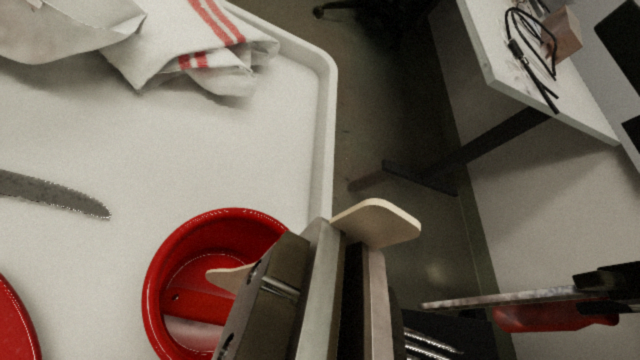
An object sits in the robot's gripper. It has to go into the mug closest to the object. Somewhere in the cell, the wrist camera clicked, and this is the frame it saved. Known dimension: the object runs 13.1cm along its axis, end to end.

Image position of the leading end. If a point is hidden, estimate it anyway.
[228, 289]
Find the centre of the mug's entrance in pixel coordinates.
[238, 286]
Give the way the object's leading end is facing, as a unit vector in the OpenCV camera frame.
[-0.48, 0.40, 0.78]
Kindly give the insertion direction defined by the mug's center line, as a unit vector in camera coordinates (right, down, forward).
[-0.47, 0.43, 0.77]
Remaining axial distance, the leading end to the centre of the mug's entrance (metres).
0.0034 m
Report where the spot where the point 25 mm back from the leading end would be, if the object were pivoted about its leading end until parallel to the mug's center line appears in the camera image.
[240, 282]
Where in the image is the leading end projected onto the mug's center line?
[239, 285]
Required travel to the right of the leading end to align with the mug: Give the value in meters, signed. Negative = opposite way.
0.0057
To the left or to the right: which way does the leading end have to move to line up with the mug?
Right
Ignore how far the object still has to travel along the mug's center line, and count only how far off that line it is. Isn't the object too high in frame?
No
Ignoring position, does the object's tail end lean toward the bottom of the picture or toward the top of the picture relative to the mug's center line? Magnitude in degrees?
1.6 degrees down
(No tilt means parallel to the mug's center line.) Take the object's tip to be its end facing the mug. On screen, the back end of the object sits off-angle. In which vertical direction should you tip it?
Up
